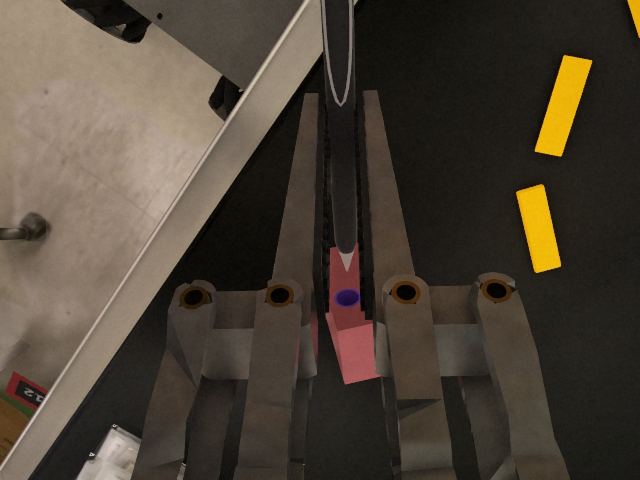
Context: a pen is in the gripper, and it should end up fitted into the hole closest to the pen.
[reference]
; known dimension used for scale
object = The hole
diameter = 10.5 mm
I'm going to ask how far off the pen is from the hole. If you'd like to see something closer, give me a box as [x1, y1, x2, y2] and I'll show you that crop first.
[290, 190, 430, 330]
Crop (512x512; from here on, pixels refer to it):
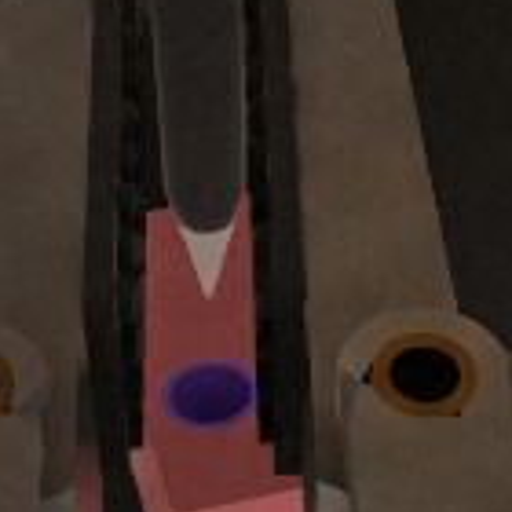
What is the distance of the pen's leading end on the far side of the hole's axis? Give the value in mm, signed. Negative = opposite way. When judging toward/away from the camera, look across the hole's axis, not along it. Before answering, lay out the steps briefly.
Leading end at (209, 295), hole at (210, 394)
Gap along the axis ≈ 17.4 mm
Pushed straight in, it lands at (221, 404)
Its miss has a component of 11.2 px to the near side
Scale that way ≈ 5.52 px/mm
Offset = 11.2 / 5.52 = 2.0 mm
=> -2.0
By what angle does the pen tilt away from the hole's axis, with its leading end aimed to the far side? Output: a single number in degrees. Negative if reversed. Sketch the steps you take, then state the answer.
If it were straight, the pen would be seen about 51° from end-on
It's seen about 39° from end-on
Its back end leans 51 - 39 = 12° to the near side, so its leading end points to the far side
=> 12
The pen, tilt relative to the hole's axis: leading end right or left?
Left
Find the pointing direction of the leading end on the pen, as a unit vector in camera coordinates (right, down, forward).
[0.06, 0.68, 0.73]
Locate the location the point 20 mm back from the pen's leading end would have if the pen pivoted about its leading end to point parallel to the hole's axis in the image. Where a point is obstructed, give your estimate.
(193, 157)
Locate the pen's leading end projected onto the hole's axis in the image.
(197, 285)
